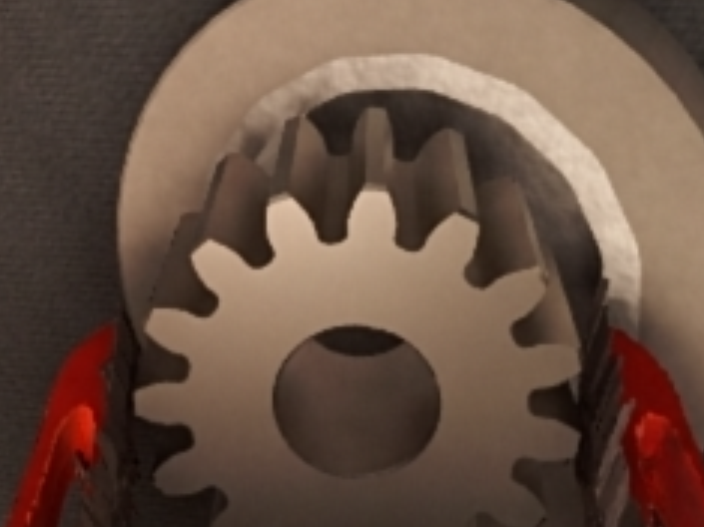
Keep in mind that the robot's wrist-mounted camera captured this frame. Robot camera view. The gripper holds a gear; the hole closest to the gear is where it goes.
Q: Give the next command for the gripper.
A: Swing the gear's back end 16.3° to the left, pivoting on its leading end. Shift the gear 3.6 mm to the right. Then guide it straight in.
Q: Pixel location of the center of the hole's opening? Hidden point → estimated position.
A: (407, 276)
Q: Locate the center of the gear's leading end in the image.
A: (359, 292)
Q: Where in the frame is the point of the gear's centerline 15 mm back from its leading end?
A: (357, 352)
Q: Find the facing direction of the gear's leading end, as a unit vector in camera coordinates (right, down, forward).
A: [0.07, -0.22, 0.97]
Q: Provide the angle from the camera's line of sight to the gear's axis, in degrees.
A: 23.2
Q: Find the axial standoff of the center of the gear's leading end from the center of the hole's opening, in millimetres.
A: 6.8
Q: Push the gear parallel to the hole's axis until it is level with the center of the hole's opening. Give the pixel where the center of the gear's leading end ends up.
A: (376, 270)
